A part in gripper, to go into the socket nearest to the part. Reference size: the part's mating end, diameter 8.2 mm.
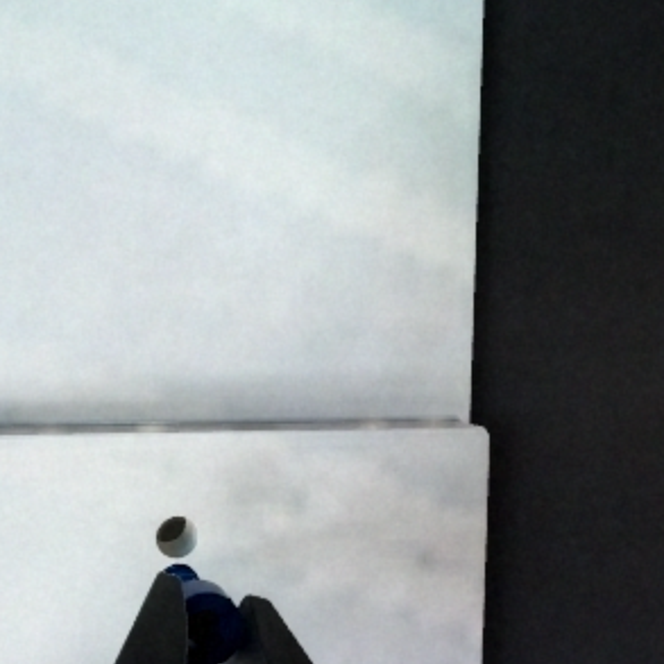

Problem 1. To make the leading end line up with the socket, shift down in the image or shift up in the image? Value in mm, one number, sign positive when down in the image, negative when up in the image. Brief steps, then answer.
Leading end at (177, 583), socket at (177, 537)
Gap along the axis ≈ 17.1 mm
Pushed straight in, it lands at (162, 560)
Its miss has a component of 21.6 px down in the image
Scale that way ≈ 4.58 px/mm
Offset = 21.6 / 4.58 = 4.7 mm
Final answer: -4.7
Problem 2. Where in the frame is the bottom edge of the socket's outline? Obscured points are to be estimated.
(177, 558)
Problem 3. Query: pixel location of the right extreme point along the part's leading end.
(197, 581)
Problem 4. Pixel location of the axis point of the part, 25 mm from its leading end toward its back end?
(200, 623)
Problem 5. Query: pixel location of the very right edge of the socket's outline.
(198, 536)
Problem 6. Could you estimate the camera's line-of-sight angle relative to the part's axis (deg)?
18 degrees
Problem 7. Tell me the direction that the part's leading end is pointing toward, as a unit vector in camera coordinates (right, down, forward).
[-0.23, -0.04, 0.97]
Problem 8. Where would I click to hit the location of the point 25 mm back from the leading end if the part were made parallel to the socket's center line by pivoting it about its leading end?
(204, 627)
